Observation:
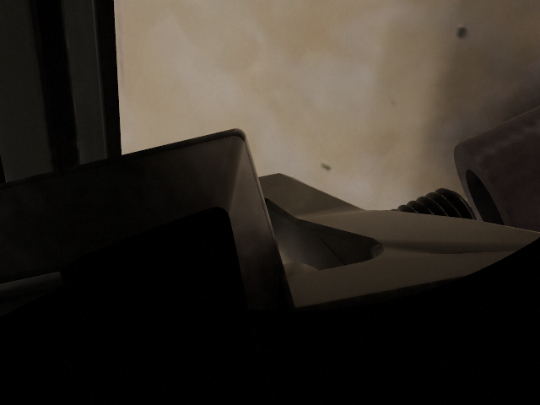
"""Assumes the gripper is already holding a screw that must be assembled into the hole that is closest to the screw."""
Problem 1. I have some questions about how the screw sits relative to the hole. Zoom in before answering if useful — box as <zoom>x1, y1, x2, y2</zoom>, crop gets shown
<zoom>360, 100, 540, 280</zoom>
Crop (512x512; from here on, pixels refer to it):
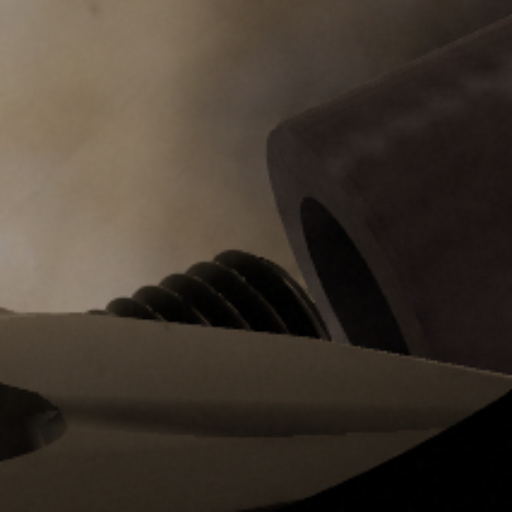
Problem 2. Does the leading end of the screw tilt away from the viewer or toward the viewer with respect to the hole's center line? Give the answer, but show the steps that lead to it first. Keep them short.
If it were straight, the screw would be seen about 81° from end-on
It's seen about 66° from end-on
Its tail end leans 81 - 66 = 15° toward the viewer, so its leading end points away from the viewer
=> Away
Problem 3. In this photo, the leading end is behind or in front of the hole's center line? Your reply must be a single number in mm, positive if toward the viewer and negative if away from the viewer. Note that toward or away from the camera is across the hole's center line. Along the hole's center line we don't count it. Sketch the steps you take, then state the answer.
Leading end at (291, 335), hole at (359, 308)
Gap along the axis ≈ 6.9 mm
Pushed straight in, it lands at (390, 291)
Its miss has a component of 35.2 px toward the viewer
Scale that way ≈ 3.27 px/mm
Offset = 35.2 / 3.27 = 10.8 mm
=> 10.8
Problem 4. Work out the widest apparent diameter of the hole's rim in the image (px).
250
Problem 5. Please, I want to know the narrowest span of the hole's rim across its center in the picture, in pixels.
53
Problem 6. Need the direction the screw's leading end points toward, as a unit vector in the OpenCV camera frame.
[0.91, -0.38, 0.15]
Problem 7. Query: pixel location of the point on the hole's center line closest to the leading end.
(268, 348)
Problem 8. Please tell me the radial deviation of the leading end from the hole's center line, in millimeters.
10.8
